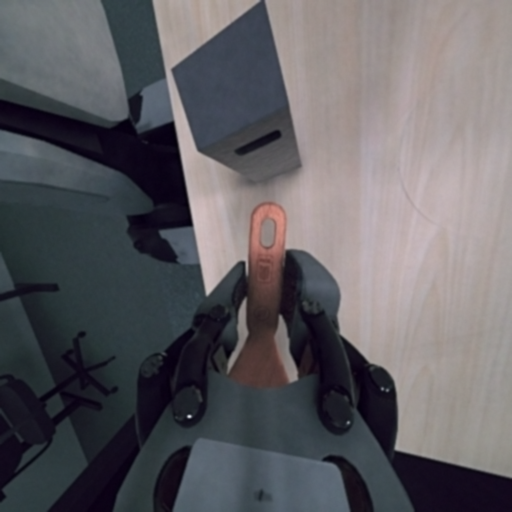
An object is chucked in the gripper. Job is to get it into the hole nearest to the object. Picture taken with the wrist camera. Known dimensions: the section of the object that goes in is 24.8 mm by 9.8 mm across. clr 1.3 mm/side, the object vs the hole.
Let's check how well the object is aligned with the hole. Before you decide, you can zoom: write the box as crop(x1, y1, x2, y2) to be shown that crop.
crop(110, 90, 370, 350)
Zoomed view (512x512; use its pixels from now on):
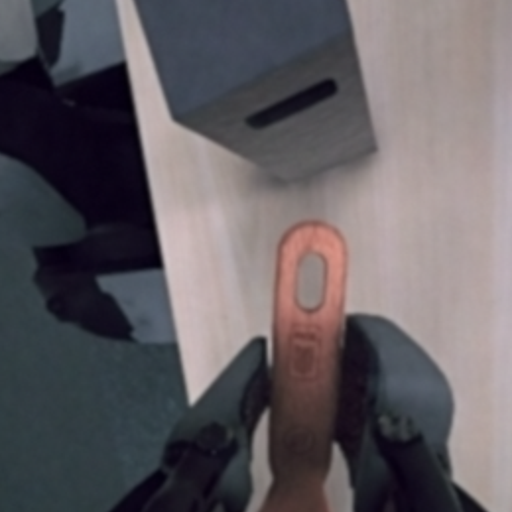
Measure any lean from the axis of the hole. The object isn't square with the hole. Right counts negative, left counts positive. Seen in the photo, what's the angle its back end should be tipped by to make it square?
-20°
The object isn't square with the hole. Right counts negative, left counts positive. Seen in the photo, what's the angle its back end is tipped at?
20°
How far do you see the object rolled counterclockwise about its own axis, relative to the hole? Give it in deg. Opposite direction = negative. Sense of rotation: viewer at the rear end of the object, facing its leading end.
-14
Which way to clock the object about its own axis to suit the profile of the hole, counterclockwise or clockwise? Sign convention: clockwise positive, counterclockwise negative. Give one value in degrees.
-14
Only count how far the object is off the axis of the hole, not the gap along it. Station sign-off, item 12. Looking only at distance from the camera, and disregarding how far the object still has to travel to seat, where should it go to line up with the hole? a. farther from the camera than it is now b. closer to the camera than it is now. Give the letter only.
b
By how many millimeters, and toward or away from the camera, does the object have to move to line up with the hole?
15.0 mm toward the camera.
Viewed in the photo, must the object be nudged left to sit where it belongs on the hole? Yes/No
No
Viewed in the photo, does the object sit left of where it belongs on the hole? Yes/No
Yes
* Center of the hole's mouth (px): [291, 106]
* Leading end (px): [314, 221]
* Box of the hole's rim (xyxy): [244, 78, 338, 129]
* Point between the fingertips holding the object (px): [304, 343]
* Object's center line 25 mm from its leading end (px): [309, 294]
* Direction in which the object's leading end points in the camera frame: [0.06, -0.98, -0.17]
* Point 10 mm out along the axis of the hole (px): [300, 142]
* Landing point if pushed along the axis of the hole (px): [288, 128]
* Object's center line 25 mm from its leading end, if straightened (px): [333, 291]
